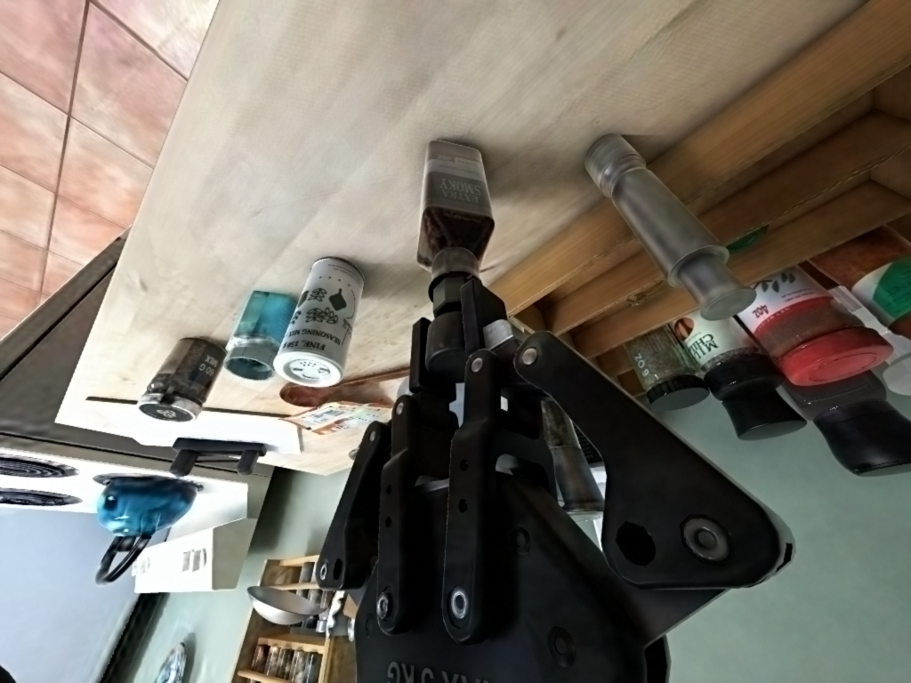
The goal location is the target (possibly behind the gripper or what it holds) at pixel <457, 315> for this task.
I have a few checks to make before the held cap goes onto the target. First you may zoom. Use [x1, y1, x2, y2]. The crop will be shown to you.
[390, 270, 510, 390]
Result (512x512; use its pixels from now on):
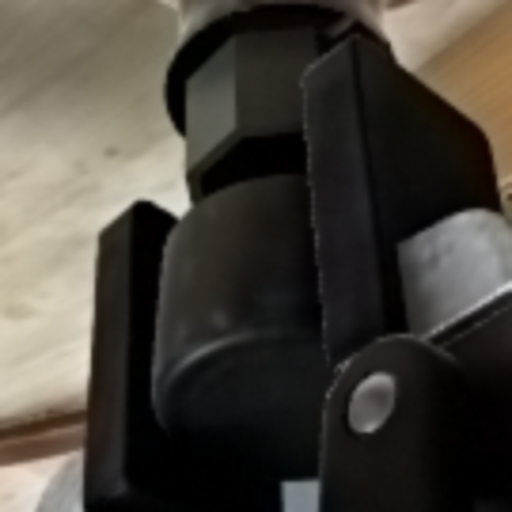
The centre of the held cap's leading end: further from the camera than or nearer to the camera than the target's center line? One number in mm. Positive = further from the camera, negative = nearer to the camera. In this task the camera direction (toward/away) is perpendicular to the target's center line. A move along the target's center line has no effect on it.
2.5
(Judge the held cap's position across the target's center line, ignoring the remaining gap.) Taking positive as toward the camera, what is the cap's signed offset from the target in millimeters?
-2.5 mm
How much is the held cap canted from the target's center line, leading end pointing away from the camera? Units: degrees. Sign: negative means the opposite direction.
0
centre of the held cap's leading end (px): x=292, y=264
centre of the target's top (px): x=287, y=193
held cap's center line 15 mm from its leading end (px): x=297, y=383
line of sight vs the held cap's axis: 50°
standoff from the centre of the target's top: 7.6 mm
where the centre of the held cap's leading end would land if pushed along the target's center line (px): x=289, y=209
